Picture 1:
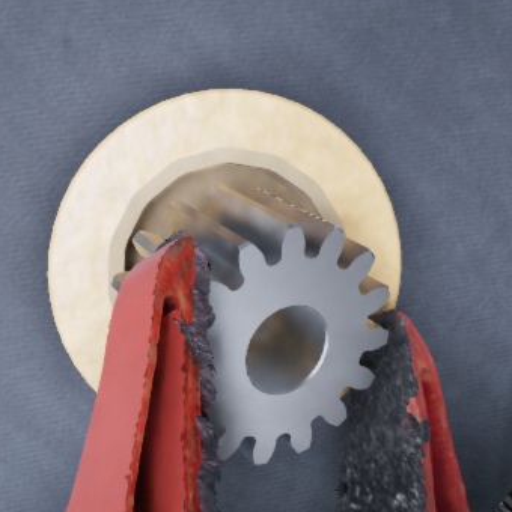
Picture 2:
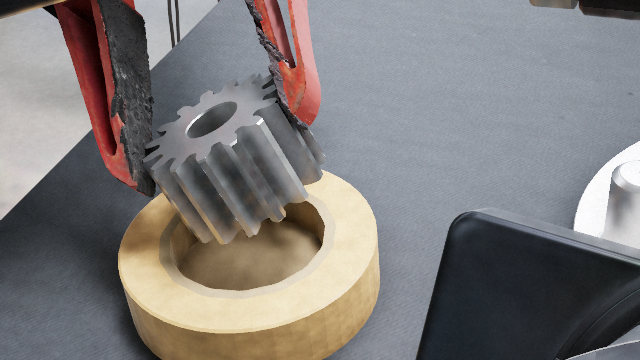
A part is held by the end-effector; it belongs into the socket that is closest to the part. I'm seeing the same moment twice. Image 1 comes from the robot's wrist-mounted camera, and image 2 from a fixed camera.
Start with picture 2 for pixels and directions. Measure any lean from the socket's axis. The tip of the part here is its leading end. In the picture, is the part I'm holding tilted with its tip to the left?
No

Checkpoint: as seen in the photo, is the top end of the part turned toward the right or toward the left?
left

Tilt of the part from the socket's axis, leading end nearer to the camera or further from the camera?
nearer

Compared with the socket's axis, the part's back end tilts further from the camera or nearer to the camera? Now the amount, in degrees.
further, 9 degrees

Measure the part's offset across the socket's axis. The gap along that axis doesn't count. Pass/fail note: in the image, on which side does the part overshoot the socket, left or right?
Right

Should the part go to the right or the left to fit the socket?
It should go to the left.

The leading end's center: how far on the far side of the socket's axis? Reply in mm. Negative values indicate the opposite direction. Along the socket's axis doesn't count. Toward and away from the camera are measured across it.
3.5

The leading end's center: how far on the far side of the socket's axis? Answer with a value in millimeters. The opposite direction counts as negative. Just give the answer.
3.5
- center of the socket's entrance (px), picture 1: [232, 272]
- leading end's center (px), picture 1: [214, 294]
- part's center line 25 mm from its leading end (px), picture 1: [287, 349]
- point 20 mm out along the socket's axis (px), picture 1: [253, 288]
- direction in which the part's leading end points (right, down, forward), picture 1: [-0.48, -0.33, 0.81]
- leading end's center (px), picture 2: [257, 192]
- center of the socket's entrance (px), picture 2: [247, 235]
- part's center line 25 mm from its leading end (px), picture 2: [211, 120]
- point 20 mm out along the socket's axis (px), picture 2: [237, 178]
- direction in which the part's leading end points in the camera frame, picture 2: [0.45, 0.76, 0.47]
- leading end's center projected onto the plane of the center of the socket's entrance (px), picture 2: [263, 224]
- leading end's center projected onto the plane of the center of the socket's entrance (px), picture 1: [205, 285]

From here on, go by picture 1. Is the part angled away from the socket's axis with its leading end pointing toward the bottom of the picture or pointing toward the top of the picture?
up

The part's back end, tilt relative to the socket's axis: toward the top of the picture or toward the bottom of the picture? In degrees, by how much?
down, 13 degrees

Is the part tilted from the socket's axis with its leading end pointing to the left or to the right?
left

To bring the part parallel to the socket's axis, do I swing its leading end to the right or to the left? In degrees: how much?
right, 18 degrees
